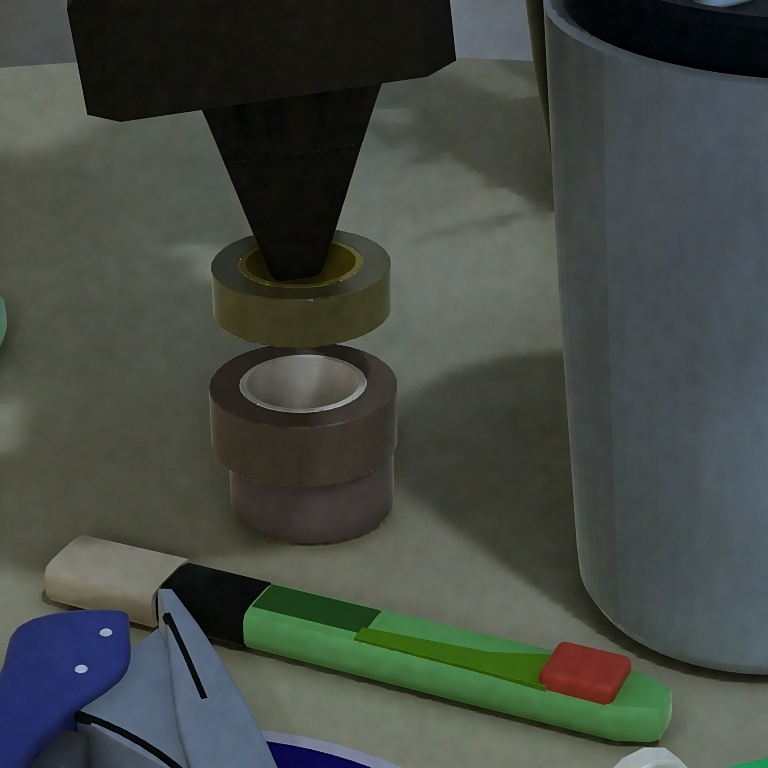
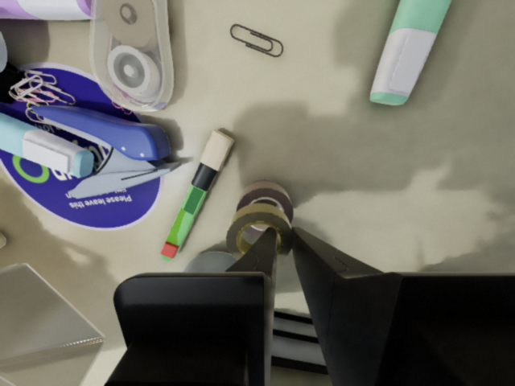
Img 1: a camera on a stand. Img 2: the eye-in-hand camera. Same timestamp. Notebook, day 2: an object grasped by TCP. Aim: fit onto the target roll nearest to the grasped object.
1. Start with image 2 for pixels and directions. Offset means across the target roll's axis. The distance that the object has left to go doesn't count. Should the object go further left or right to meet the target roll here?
right
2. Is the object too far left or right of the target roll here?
left
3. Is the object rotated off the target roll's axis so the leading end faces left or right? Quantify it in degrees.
0.3° left
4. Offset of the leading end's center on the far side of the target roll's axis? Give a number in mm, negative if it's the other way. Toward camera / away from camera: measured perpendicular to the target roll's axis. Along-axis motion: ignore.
+0.1
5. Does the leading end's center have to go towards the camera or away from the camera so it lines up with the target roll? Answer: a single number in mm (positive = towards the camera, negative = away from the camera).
+0.1
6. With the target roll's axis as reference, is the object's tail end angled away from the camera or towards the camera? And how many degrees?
0.5° towards
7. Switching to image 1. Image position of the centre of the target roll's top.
[302, 382]
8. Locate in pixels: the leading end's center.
[302, 309]
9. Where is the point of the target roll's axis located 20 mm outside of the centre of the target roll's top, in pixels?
[300, 299]
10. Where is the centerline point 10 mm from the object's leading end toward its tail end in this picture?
[301, 266]
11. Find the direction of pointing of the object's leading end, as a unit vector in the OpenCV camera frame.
[0.02, 0.89, 0.45]
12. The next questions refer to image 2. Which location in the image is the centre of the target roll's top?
[264, 214]
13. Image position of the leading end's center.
[259, 230]
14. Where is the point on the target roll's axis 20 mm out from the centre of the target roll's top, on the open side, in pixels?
[265, 231]
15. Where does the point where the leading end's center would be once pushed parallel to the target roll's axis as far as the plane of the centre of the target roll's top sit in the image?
[259, 215]
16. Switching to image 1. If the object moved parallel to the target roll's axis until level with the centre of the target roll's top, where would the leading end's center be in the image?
[304, 390]
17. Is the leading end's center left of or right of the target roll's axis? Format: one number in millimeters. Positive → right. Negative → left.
+0.4
